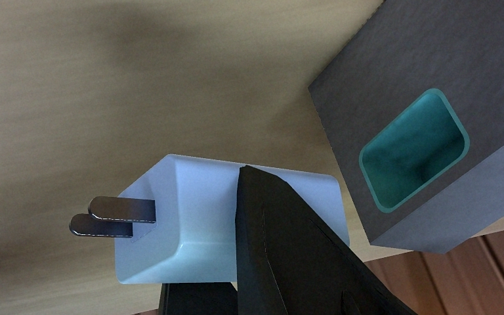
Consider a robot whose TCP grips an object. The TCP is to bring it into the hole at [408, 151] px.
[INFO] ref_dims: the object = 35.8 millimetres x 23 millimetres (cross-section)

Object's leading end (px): (301, 230)
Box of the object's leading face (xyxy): [259, 170, 354, 283]
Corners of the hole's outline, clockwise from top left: (358, 154), (434, 86), (470, 148), (384, 214)
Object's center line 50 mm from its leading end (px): (132, 221)
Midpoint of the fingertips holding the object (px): (248, 223)
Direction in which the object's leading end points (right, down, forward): [0.82, 0.12, 0.56]
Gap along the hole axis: 59.2 mm
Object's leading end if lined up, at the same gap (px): (285, 116)
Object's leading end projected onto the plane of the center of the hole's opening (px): (432, 247)
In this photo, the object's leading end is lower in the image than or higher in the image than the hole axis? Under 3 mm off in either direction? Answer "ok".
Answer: Lower
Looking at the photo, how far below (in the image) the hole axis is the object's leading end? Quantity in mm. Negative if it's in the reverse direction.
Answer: +31.7
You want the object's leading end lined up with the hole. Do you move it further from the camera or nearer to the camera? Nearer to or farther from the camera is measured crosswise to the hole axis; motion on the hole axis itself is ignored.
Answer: Further
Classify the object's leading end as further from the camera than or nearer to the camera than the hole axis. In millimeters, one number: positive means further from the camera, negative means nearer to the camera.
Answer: -18.4
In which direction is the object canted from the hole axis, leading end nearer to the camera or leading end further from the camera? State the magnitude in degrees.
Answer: Further, 1°
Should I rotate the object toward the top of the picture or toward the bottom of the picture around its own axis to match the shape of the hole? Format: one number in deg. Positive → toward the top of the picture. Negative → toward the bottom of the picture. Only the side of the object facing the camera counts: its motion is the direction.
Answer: +15
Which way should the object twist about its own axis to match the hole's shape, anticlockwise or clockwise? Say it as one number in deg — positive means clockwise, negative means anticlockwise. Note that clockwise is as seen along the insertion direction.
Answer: -15
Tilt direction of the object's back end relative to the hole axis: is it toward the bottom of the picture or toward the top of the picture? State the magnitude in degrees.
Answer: Down, 3°
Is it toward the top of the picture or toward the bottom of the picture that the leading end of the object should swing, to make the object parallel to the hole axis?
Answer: Down
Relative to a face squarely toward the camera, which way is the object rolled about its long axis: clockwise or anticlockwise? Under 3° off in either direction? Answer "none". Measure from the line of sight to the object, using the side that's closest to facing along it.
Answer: Anticlockwise
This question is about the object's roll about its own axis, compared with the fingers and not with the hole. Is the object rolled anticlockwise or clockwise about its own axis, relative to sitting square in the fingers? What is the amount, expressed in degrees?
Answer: Clockwise, 15°
